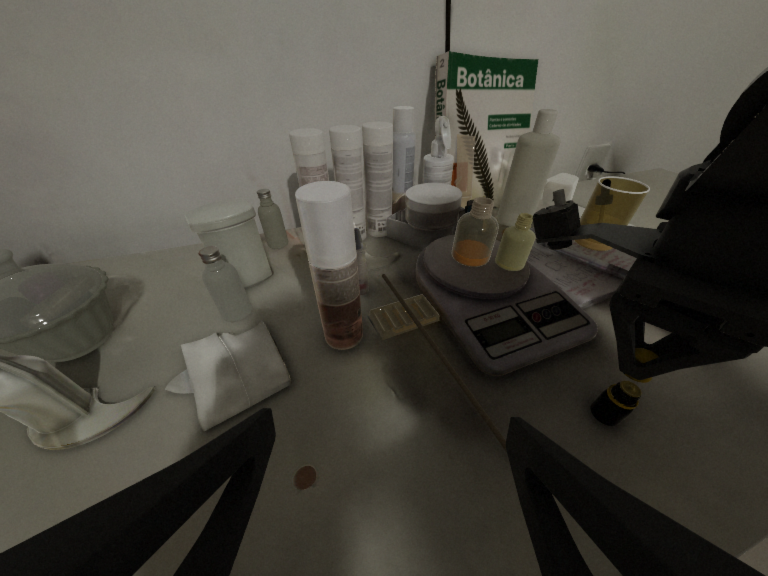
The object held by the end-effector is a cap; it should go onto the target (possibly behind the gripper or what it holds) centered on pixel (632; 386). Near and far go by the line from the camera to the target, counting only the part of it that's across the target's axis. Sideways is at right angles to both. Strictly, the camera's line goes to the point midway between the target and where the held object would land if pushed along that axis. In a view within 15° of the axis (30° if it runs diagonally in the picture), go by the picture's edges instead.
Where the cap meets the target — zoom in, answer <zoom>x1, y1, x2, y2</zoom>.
<zoom>570, 330, 670, 430</zoom>
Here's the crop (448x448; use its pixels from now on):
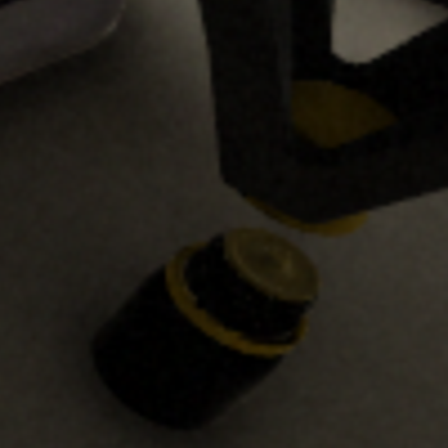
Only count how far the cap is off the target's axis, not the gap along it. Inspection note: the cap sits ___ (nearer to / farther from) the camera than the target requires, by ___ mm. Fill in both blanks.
Nearer to, 3.9 mm
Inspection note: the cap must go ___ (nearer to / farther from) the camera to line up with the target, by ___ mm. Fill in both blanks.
Farther from, 3.9 mm
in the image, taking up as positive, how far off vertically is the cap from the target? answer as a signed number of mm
+6.0 mm
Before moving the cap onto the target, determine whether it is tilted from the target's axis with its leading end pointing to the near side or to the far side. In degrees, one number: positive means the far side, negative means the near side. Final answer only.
1
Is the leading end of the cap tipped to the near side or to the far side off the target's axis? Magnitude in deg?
1° to the far side
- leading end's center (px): (291, 185)
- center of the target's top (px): (281, 253)
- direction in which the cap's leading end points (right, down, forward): [0.04, 0.78, 0.62]
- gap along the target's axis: 18.7 mm
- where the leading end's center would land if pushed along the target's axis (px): (237, 239)
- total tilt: 3°
